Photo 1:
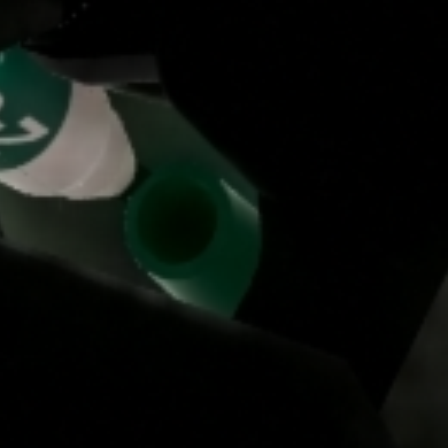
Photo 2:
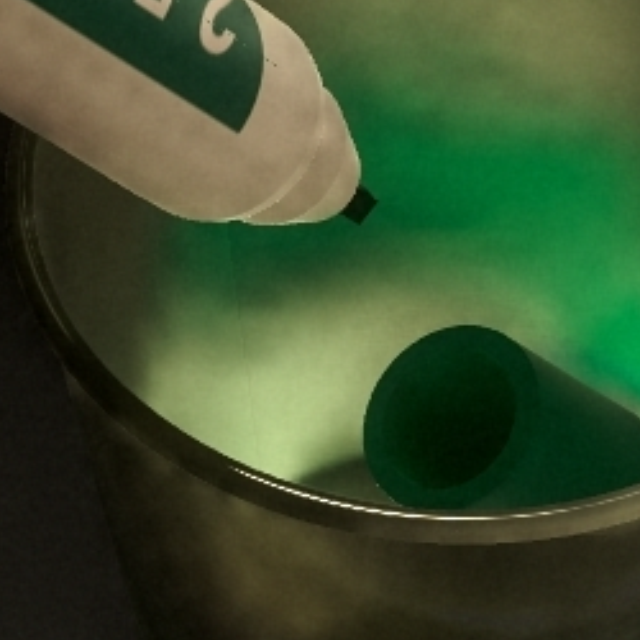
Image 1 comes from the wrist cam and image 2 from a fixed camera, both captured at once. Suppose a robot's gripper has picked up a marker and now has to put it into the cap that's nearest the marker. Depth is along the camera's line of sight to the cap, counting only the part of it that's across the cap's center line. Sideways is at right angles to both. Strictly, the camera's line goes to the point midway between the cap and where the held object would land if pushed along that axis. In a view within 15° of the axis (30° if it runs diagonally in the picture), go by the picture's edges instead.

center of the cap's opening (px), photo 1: (176, 219)
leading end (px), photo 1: (138, 181)
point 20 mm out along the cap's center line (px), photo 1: (114, 167)
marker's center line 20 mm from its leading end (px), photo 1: (58, 126)
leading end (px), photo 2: (355, 199)
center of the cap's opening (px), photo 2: (448, 417)
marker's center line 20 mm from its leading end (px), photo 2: (230, 119)
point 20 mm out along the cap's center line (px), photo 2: (330, 333)
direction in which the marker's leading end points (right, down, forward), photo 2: [0.48, 0.26, 0.84]
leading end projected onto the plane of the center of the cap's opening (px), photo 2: (526, 327)
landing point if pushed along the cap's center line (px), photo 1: (229, 257)
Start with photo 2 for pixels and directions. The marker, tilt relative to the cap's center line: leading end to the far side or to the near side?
far side
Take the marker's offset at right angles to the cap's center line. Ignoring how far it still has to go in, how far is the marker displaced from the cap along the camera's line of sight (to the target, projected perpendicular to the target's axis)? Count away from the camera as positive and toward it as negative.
-1 mm
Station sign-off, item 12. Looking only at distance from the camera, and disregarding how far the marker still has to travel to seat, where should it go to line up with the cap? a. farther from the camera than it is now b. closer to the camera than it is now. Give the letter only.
a
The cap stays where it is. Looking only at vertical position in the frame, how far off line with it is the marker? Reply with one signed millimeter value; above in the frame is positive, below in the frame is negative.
+10 mm
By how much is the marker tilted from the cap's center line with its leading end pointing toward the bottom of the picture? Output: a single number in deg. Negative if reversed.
-2
